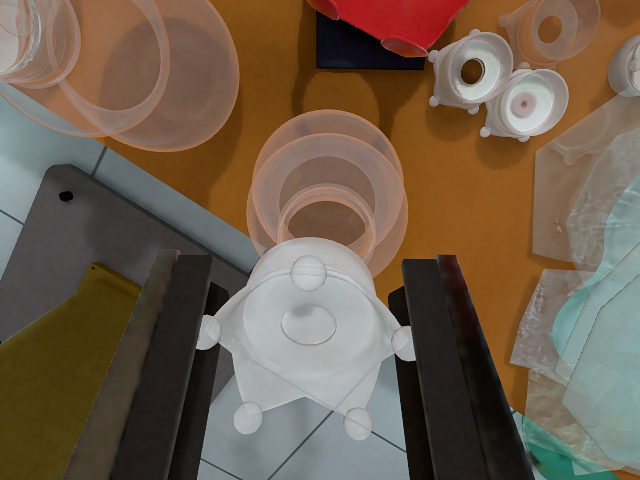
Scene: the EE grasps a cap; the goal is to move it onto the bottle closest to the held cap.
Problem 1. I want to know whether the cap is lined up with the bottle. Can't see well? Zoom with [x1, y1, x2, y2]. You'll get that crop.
[170, 160, 420, 410]
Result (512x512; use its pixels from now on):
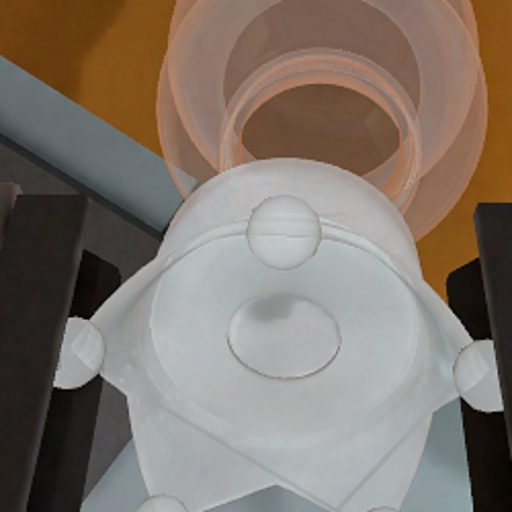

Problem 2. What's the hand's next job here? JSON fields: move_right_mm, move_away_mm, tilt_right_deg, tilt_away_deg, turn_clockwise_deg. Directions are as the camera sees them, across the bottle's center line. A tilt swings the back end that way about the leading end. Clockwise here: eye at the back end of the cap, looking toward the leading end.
{"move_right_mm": 3.5, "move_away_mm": -7.6, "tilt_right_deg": 0, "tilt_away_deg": -5, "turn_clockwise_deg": 0}

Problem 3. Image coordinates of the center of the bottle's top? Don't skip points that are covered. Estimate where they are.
(318, 169)

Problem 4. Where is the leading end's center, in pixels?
(289, 274)

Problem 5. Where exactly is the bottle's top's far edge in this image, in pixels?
(311, 260)

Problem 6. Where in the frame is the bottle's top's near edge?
(325, 69)

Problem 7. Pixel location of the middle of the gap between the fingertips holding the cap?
(283, 231)

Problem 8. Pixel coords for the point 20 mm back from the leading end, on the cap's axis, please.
(281, 364)

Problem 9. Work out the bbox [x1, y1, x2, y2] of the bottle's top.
[218, 72, 418, 258]

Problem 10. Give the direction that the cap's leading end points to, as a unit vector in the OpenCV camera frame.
[0.03, -0.41, 0.91]

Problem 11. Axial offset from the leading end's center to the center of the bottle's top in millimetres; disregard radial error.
26.4 mm

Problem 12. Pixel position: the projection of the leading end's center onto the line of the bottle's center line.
(316, 230)

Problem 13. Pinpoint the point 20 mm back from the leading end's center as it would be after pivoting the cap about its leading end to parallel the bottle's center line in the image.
(281, 353)

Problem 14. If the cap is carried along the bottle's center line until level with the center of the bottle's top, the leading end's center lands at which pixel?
(296, 206)
